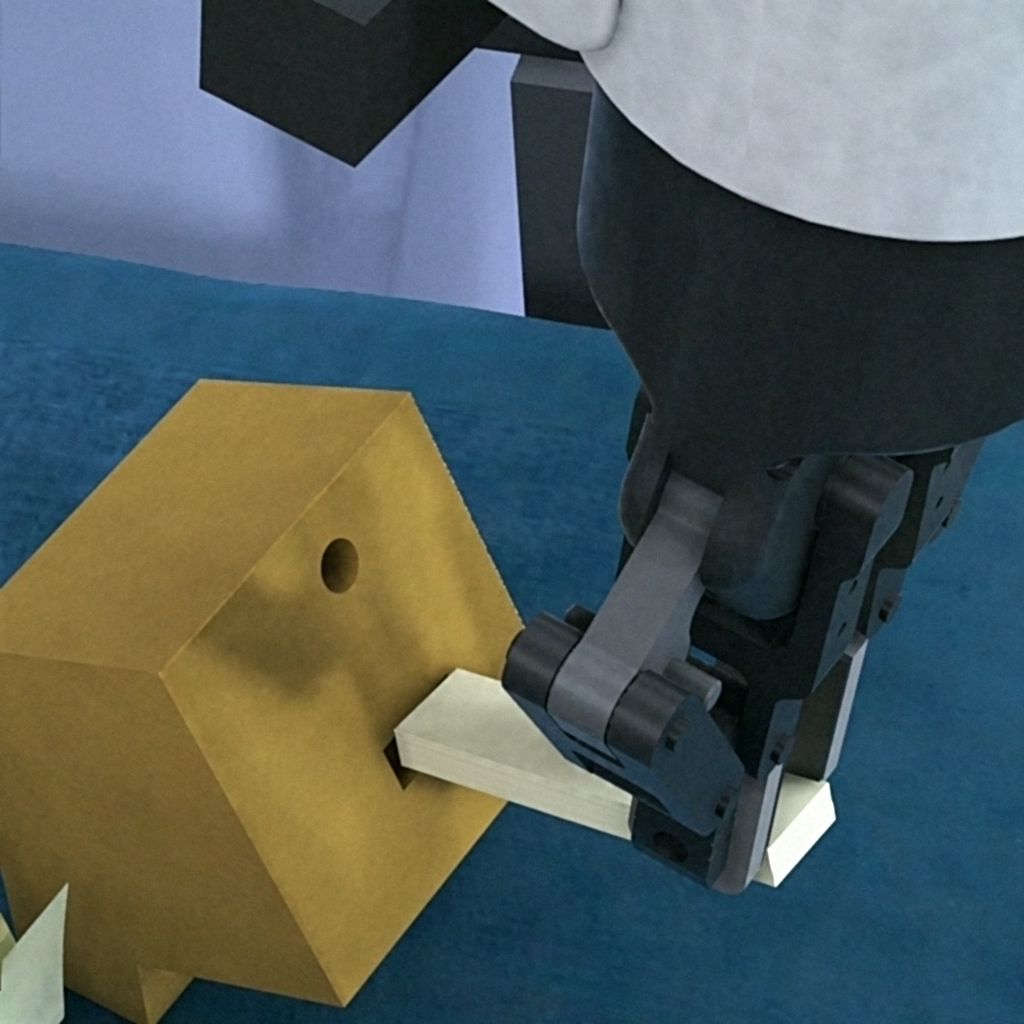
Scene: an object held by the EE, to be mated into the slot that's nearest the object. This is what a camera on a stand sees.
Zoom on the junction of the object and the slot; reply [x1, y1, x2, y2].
[320, 540, 670, 890]
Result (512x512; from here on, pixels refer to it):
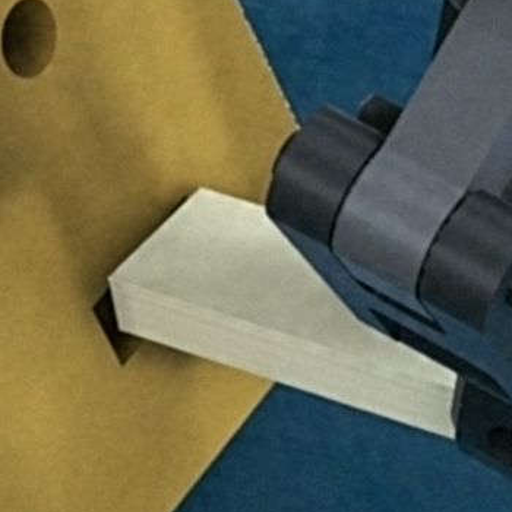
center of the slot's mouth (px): [153, 280]
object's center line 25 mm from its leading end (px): [333, 312]
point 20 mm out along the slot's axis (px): [282, 298]
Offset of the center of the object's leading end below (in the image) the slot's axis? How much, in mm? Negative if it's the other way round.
-2.8
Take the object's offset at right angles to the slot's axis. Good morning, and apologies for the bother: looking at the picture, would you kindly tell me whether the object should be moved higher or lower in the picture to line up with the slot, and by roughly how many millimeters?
Lower, by 2.8 mm
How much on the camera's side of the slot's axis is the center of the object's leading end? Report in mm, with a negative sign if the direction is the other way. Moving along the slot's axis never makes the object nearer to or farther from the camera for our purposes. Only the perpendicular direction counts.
2.8
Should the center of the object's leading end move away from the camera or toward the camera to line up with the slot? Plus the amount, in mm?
away, 2.8 mm
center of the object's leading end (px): [160, 258]
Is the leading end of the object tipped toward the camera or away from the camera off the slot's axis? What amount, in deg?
toward, 8°
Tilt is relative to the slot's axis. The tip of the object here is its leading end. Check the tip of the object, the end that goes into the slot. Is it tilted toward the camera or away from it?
Toward the camera
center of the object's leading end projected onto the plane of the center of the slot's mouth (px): [141, 255]
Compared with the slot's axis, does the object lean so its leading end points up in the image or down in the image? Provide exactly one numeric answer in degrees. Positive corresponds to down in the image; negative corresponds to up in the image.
-8
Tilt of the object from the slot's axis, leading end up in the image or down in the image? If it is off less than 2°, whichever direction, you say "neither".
up
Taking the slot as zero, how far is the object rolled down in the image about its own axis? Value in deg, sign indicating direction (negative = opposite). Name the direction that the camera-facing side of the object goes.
-7
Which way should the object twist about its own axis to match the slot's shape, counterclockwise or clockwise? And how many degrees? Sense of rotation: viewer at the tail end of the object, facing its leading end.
counterclockwise, 7°
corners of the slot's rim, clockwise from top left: [185, 194], [215, 253], [122, 367], [91, 308]
